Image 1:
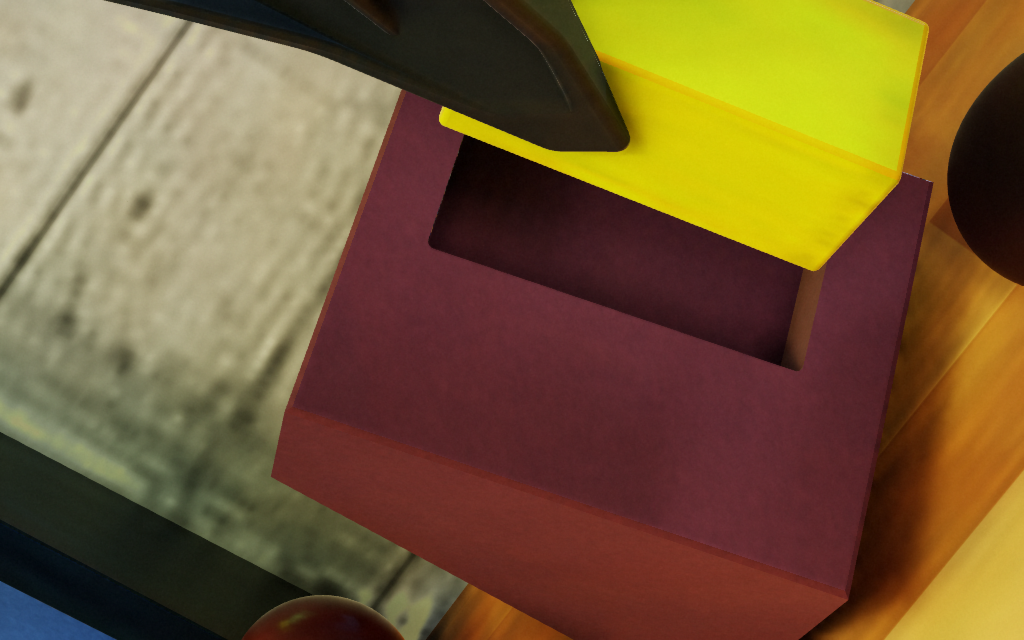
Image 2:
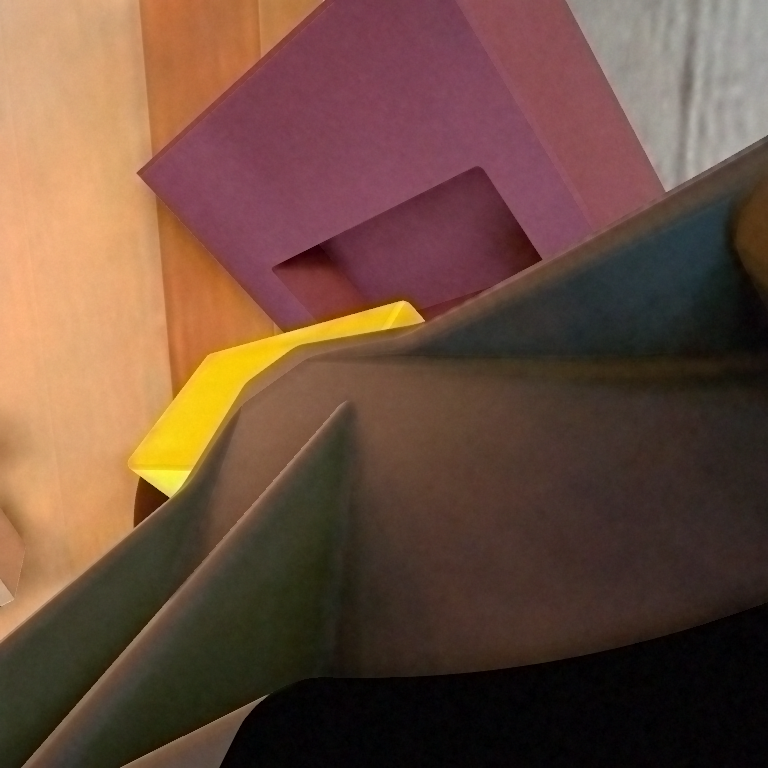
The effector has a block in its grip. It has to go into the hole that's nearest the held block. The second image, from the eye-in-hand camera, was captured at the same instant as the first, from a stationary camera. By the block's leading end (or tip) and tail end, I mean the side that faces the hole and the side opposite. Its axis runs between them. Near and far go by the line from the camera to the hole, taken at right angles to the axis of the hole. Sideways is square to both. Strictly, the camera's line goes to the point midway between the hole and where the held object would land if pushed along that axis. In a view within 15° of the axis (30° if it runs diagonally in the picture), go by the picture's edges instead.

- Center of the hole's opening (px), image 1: [639, 224]
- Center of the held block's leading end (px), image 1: [649, 124]
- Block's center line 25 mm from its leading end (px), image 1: [711, 30]
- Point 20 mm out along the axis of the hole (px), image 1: [670, 166]
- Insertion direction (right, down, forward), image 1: [-0.18, 0.40, 0.90]
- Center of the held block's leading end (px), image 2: [343, 383]
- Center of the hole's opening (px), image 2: [404, 285]
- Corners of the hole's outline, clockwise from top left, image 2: [269, 268], [480, 163], [573, 306], [355, 364]
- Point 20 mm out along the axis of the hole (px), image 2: [363, 349]
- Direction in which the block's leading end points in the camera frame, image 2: [0.44, -0.77, 0.47]
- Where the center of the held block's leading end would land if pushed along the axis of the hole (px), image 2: [418, 267]
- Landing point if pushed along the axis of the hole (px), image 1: [599, 225]

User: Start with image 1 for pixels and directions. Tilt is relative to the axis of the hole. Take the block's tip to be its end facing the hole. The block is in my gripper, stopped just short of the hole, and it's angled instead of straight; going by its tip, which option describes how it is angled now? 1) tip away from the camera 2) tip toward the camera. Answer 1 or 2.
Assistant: 2

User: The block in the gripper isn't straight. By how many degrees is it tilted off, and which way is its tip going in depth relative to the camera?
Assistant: 4°, tip toward the camera

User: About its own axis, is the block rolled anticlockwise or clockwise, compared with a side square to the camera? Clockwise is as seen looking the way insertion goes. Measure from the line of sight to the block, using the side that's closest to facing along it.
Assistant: Anticlockwise

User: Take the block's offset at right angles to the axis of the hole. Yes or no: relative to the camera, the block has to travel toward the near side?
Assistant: No

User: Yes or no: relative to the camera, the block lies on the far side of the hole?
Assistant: No

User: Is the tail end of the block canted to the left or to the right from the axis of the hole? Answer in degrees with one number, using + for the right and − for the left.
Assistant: 4

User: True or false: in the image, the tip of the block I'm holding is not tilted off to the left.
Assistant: False
